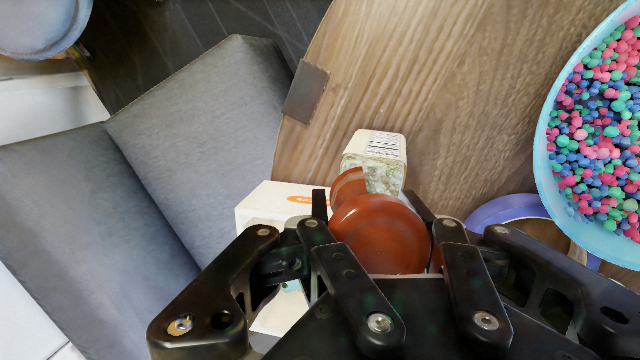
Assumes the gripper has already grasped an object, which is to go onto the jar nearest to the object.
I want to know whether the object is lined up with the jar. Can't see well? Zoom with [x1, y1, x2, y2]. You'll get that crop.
[280, 130, 480, 330]
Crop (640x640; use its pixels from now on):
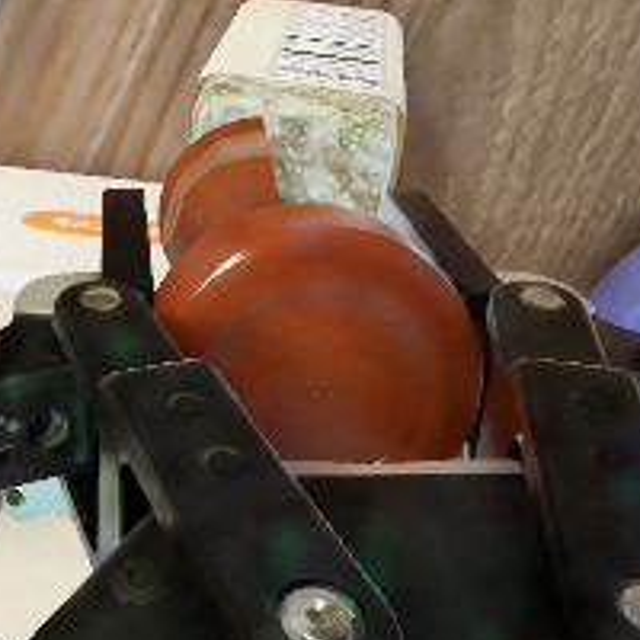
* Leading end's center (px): (295, 353)
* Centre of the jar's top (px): (267, 250)
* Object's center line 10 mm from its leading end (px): (310, 386)
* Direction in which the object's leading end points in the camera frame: [-0.04, -0.24, 0.97]
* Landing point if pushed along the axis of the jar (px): (313, 239)
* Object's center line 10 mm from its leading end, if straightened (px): (289, 395)
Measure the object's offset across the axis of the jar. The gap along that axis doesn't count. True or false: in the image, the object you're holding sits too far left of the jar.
False
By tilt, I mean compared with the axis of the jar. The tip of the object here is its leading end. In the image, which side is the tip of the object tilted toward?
Left
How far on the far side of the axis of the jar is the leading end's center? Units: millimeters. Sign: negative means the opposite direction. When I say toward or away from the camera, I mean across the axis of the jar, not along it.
-4
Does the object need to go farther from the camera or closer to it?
Farther from the camera, by 4 mm.
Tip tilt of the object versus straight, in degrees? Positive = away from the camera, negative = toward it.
+11°
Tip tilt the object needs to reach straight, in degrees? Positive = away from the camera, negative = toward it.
-11°
